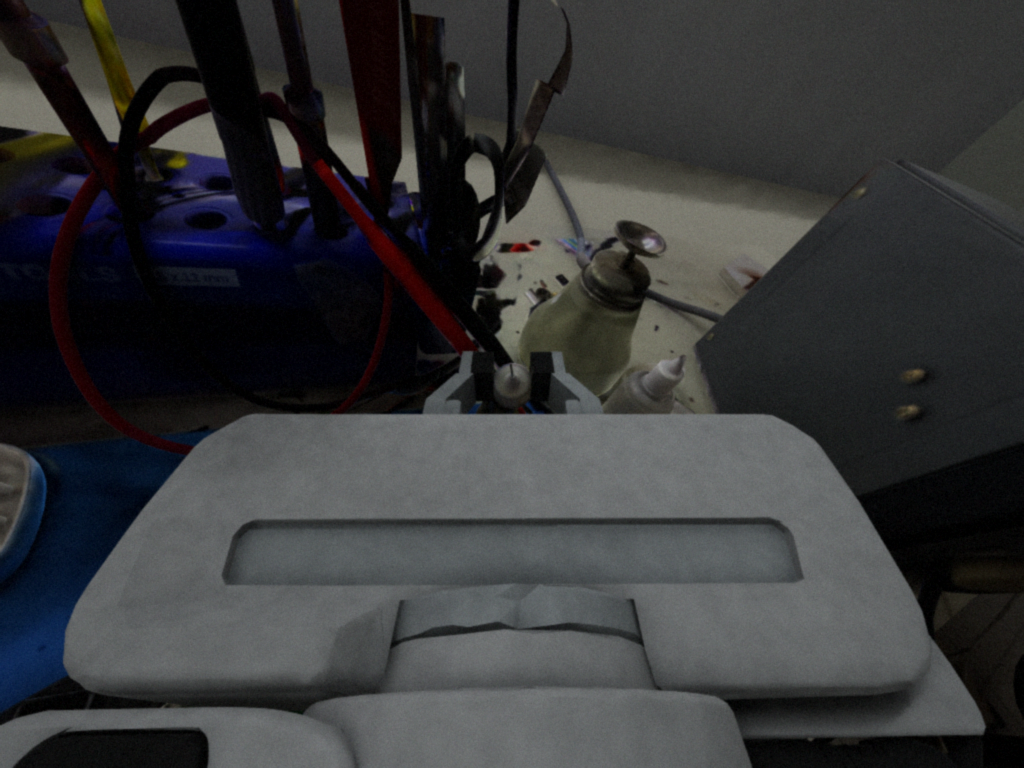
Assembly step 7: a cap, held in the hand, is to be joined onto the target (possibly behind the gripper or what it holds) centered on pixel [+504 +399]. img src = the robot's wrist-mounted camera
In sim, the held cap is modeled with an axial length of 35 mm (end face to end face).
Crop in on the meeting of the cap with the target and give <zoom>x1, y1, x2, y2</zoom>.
<zoom>450, 300, 590, 440</zoom>
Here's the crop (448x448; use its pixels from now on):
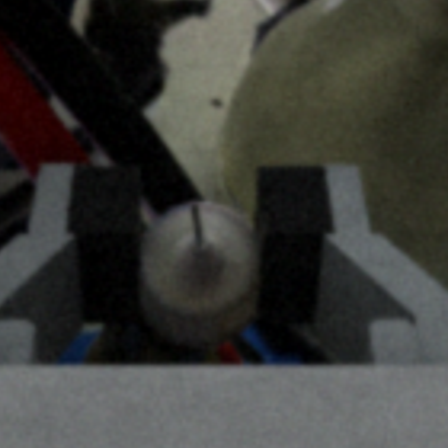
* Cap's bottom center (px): (199, 284)
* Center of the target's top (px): (175, 318)
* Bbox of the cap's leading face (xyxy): [133, 223, 264, 348]
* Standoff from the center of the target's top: 5 mm
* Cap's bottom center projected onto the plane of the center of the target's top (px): (190, 303)
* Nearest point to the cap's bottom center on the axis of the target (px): (183, 300)

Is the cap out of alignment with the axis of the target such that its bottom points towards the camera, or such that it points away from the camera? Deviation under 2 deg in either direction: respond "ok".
Away

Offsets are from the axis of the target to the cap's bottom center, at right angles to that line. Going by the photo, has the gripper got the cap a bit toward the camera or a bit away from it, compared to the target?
A bit away from the camera, 4 mm.

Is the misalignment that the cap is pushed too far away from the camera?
Yes
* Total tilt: 25 deg
